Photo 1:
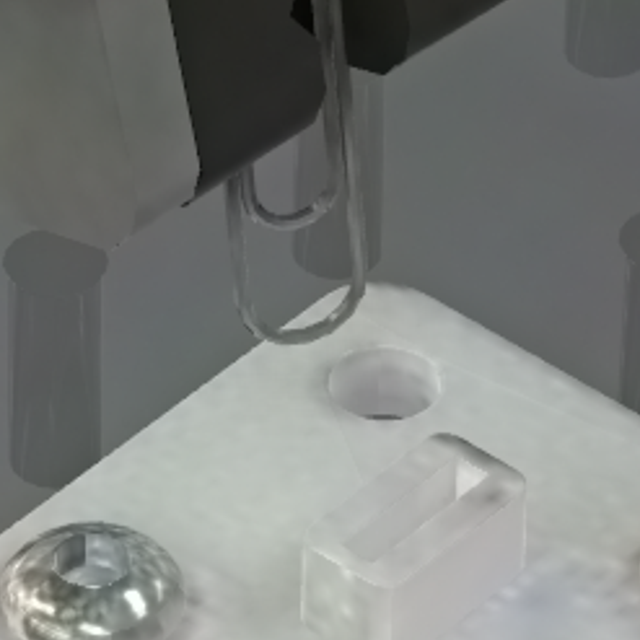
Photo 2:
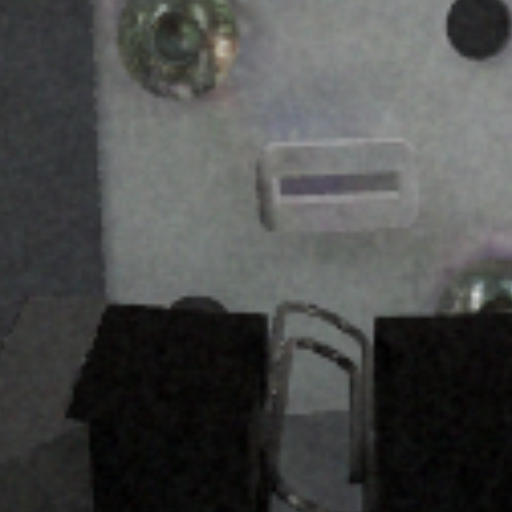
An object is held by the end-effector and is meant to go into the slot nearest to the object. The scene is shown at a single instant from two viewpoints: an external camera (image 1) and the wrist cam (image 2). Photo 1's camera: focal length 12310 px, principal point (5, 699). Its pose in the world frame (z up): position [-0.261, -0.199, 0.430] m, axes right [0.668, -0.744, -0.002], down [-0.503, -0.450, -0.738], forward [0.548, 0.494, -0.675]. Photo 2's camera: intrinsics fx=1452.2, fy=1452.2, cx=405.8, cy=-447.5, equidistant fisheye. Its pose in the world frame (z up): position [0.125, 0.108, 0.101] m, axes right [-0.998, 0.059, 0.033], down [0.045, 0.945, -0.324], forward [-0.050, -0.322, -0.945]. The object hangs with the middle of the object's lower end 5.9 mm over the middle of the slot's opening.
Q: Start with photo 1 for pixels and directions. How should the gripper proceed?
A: Swing the object's tail end 5° right and 5° to the near side, pivoting on its leading end. Twist it 30° counterclockwise, as seen from its tail end. Move the object 6.1 mm right and 6.7 mm to the near side. Then slide it straight in.
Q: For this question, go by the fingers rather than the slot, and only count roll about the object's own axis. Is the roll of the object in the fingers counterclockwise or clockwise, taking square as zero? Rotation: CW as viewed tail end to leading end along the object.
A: Clockwise
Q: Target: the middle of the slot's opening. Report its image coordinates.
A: (415, 507)
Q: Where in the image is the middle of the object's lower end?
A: (306, 342)
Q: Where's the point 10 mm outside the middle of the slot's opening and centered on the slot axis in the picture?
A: (419, 369)
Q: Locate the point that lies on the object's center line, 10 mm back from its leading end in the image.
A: (292, 192)
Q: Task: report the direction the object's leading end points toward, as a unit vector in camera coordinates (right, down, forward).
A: [0.09, 0.79, 0.60]
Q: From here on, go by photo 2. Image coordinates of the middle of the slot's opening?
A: (336, 188)
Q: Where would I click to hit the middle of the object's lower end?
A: (325, 313)
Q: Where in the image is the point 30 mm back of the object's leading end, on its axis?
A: (313, 478)
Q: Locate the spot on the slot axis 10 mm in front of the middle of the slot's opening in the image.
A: (335, 203)
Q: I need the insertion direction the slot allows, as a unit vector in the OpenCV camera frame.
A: [-0.03, 0.32, 0.95]
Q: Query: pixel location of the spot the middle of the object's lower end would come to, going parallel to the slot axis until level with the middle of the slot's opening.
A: (327, 299)
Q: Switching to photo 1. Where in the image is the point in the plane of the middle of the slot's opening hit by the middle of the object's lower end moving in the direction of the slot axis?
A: (305, 423)
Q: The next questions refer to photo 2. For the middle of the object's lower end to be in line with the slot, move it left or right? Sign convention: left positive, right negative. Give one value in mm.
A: -0.7
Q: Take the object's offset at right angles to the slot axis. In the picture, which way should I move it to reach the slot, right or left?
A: right
